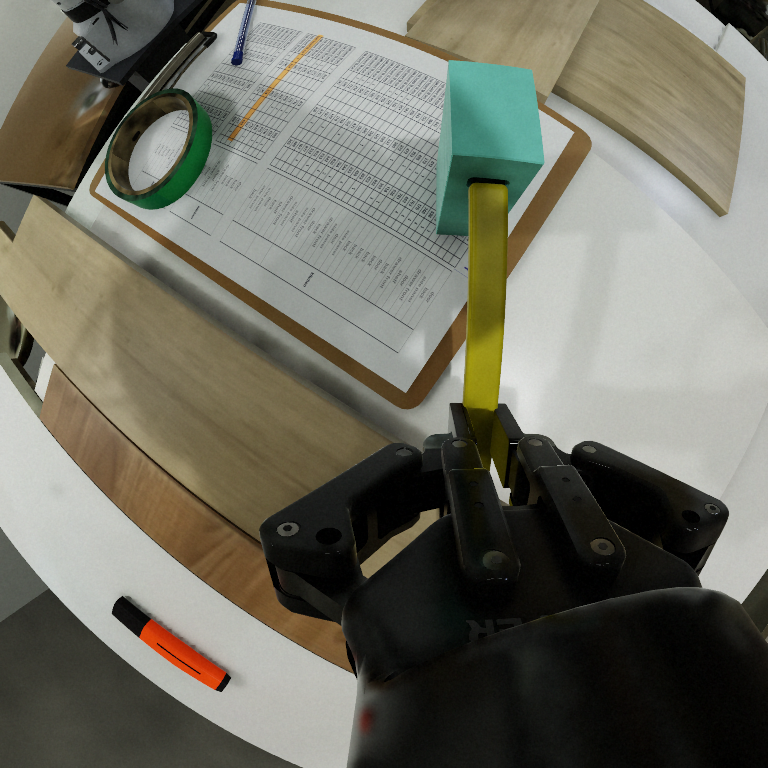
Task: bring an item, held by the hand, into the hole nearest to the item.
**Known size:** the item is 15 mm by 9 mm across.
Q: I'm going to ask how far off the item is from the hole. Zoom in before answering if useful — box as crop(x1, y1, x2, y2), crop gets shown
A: crop(390, 90, 600, 300)
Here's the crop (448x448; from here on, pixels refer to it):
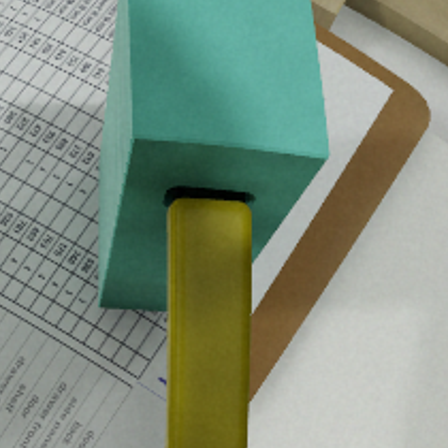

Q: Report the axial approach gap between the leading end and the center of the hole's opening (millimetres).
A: 1.2 mm

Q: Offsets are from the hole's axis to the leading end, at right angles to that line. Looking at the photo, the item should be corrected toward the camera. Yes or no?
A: No

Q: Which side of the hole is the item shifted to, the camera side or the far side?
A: The camera side, 2.2 mm.

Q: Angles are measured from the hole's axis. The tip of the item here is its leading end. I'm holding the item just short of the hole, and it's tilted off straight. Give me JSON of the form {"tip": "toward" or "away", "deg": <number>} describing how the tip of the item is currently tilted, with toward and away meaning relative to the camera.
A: {"tip": "toward", "deg": 14}

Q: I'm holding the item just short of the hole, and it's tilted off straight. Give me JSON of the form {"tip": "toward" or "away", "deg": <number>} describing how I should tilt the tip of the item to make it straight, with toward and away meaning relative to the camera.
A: {"tip": "away", "deg": 14}

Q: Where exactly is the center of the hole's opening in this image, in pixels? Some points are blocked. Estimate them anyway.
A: (208, 200)

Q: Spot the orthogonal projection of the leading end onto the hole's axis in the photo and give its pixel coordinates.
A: (208, 206)

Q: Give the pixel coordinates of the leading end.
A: (208, 201)

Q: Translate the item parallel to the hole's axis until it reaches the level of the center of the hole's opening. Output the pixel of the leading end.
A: (208, 195)

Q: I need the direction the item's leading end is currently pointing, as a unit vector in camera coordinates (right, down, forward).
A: [-0.01, -0.94, -0.34]

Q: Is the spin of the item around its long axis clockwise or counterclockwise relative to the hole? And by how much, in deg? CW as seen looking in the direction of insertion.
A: 0°

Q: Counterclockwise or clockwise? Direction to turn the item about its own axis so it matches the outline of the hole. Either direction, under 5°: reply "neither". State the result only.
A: neither

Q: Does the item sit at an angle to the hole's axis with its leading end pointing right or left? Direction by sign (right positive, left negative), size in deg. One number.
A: 1
